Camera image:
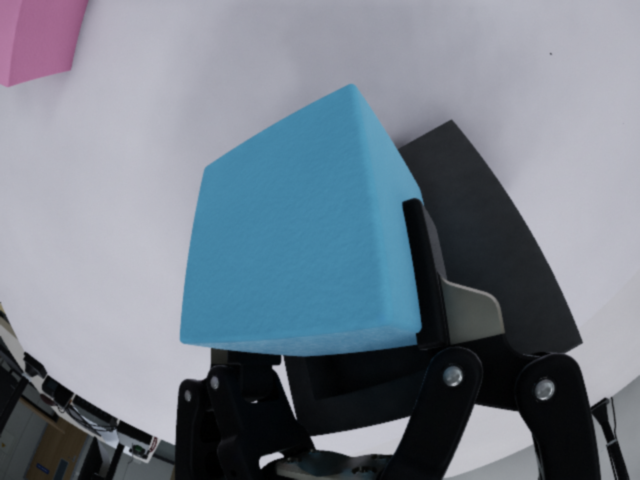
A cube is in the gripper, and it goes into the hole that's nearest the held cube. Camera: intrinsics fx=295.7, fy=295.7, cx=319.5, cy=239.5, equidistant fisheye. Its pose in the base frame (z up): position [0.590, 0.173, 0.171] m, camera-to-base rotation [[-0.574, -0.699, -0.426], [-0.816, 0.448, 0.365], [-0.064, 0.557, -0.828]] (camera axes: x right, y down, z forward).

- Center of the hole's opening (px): (360, 308)
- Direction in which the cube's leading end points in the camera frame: [0.54, 0.34, 0.77]

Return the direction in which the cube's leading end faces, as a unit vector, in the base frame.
[-0.88, -0.01, -0.48]

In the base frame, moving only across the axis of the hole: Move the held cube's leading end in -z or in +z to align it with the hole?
+z
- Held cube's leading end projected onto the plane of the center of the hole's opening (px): (368, 278)
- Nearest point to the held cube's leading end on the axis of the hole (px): (354, 306)

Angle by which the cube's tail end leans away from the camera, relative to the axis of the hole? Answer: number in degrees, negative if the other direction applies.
1

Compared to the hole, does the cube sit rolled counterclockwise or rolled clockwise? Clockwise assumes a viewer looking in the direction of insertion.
Clockwise

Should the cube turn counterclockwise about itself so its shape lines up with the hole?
Yes

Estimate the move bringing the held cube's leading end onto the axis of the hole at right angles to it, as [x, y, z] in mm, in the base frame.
[-5.2, 7.2, 9.3]
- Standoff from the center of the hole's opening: 5.6 mm
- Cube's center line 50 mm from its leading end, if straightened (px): (284, 228)

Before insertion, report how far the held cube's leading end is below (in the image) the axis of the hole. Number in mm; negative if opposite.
-12.6

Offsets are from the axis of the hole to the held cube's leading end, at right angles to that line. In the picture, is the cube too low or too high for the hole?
It's too high in the picture.
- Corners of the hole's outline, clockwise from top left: (287, 271), (402, 209), (462, 355), (314, 401)
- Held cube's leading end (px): (362, 274)
